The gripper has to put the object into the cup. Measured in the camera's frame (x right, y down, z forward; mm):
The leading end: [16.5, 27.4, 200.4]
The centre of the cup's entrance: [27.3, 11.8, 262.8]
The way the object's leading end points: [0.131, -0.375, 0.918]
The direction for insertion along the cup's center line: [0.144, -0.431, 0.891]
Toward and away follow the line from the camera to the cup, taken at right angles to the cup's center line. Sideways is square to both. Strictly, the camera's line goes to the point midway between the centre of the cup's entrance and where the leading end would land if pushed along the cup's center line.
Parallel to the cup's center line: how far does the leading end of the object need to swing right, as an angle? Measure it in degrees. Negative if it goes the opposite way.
0.5
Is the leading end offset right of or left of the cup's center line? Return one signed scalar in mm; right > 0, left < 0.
-2
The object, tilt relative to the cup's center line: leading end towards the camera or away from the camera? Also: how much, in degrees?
away, 3.6 deg
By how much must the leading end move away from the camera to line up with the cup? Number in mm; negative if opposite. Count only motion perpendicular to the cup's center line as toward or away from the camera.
13
